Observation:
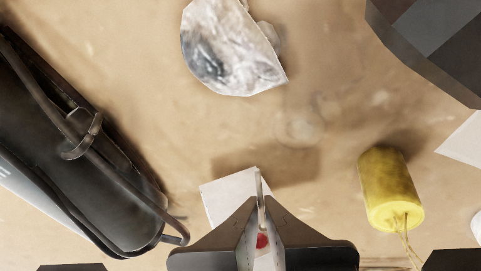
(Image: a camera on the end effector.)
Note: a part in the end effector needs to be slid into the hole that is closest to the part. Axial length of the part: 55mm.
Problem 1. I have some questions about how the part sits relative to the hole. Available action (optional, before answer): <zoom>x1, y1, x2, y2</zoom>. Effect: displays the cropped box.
<zoom>220, 171, 320, 271</zoom>
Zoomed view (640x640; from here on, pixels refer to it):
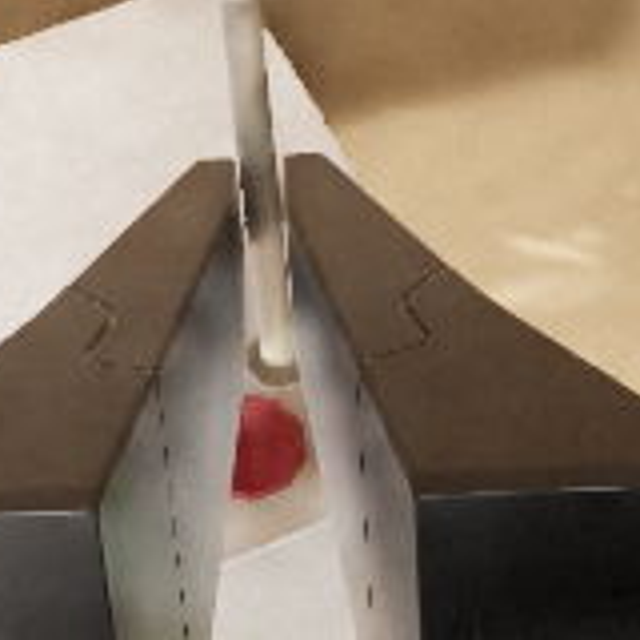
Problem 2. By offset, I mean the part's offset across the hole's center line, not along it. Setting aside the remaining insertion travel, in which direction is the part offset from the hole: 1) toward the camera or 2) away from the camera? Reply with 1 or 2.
2
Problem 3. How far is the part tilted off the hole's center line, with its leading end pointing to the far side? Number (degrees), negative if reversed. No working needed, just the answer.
-0.5
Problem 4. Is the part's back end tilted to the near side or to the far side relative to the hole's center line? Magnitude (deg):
far side, 0.5°
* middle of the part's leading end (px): (279, 368)
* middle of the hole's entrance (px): (247, 445)
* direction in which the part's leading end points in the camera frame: [0.11, 0.79, 0.60]
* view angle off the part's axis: 36.0°
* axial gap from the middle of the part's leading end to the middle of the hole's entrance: 11 mm
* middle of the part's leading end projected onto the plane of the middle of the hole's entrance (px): (286, 429)
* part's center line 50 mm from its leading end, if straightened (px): (242, 36)
